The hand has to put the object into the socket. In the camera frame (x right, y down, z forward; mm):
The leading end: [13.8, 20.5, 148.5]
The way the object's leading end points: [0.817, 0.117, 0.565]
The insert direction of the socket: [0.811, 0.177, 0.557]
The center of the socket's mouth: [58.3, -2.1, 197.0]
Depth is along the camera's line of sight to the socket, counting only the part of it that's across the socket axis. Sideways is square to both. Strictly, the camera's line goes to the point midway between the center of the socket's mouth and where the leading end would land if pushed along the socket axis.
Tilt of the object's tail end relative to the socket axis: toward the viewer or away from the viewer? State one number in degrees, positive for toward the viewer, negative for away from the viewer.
+1
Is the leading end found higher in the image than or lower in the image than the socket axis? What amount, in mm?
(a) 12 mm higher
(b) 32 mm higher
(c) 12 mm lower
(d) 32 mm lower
d
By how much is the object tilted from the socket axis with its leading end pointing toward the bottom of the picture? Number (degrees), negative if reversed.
-3
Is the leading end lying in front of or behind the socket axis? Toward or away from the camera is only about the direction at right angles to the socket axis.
In front
